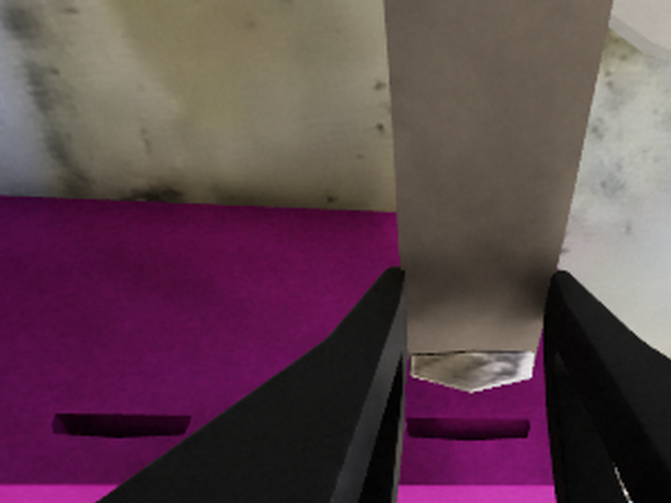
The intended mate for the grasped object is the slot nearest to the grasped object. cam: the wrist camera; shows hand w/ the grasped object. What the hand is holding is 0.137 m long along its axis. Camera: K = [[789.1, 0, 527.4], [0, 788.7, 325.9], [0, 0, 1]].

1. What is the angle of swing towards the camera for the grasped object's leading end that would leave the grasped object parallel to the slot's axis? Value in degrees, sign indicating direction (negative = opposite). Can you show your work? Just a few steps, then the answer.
Leading end at (470, 388)
50 mm back along its center line: (481, 244)
If it were straight, that would be at (487, 231)
The difference has a component of 13.3 px nearer to the camera
At about 4.95 px/mm, that's 13.3 / 4.95 = 2.7 mm
Its tail end leans asin(2.7 / 50) = 3° that way, so its leading end points further from the camera
So: 3
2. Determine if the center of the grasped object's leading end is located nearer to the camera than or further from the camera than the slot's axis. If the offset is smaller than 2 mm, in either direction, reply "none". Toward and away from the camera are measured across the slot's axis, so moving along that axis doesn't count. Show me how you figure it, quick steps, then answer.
Leading end at (470, 388), slot at (468, 429)
Gap along the axis ≈ 14.0 mm
Pushed straight in, it lands at (467, 418)
Its miss has a component of 10.7 px further from the camera
Scale that way ≈ 4.06 px/mm
Offset = 10.7 / 4.06 = 2.6 mm
So: Further
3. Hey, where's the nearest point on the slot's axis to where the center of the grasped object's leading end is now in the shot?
(471, 399)
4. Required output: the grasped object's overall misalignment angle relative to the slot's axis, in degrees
3
